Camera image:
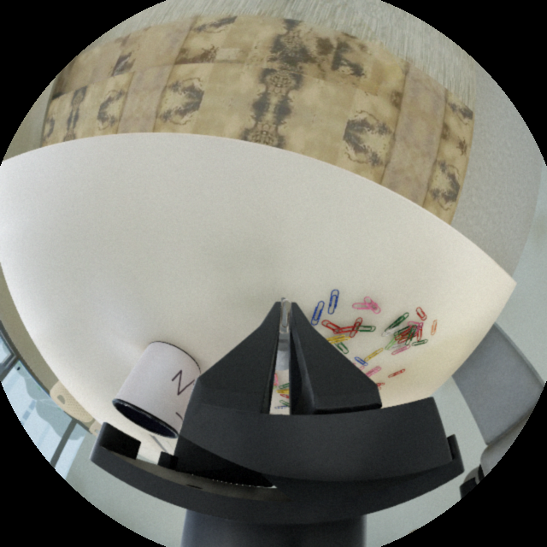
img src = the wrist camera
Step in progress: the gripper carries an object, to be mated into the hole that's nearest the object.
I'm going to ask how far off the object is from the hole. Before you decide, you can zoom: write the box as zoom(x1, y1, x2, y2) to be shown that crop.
zoom(240, 280, 340, 380)
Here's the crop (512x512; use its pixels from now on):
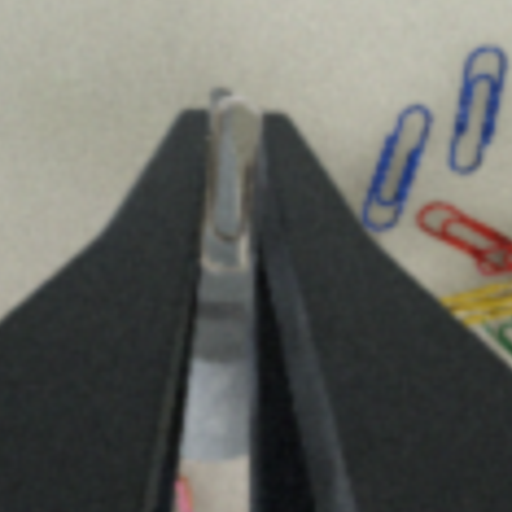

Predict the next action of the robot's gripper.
Twist the object 16.0° anticlockwise, as seen from its rear end. Then push it straight in.

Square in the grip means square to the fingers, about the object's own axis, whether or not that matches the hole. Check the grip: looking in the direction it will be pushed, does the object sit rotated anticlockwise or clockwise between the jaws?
It sits rotated clockwise between the jaws.

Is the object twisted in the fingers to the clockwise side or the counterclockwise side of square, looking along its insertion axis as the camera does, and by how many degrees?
the clockwise side, 15.7 degrees

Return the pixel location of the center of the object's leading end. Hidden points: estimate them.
(222, 274)

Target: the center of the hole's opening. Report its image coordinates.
(217, 310)

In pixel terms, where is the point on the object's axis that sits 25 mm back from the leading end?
(235, 112)

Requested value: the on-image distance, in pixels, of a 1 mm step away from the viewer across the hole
5.3

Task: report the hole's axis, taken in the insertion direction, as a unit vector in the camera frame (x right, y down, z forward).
[-0.02, 0.90, 0.44]

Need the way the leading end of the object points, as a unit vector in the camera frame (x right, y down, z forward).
[-0.03, 0.89, 0.45]

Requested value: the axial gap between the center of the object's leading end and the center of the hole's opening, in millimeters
7.5 mm

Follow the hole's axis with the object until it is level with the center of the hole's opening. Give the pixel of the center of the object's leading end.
(219, 315)

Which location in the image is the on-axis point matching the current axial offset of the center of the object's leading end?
(220, 269)
